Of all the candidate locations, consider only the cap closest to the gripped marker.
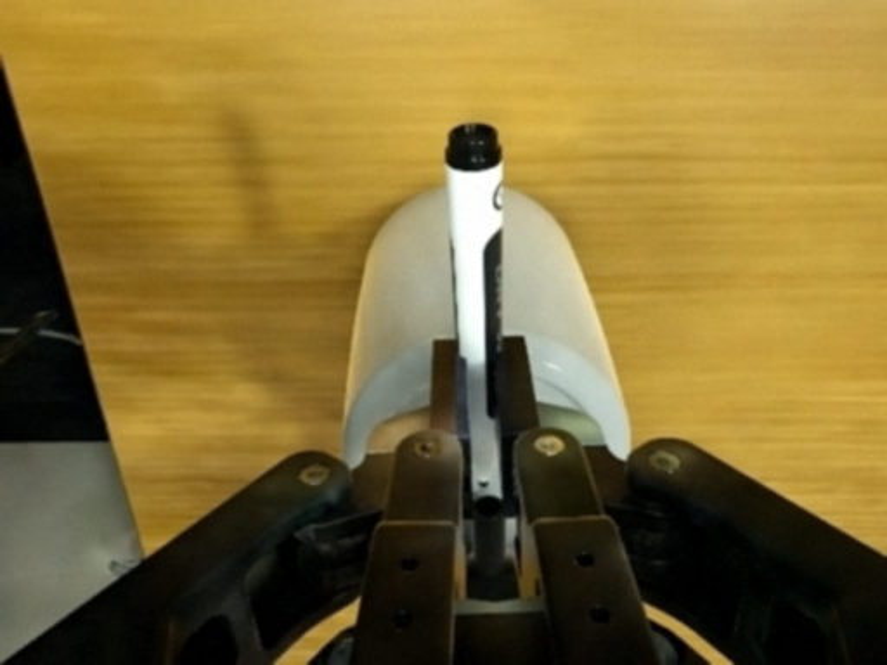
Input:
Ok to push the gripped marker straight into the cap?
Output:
No. Tilt the gripped marker's rear end 9 degrees further from the camera, pivoting on its leading end. Move the gripped marker 1.0 mm to the right and 8.1 mm further from the camera. Then push it straight in.
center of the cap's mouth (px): (488, 506)
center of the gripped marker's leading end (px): (483, 487)
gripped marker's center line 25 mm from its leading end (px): (481, 417)
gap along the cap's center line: 13.9 mm
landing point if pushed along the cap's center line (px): (485, 527)
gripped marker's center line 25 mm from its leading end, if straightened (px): (480, 407)
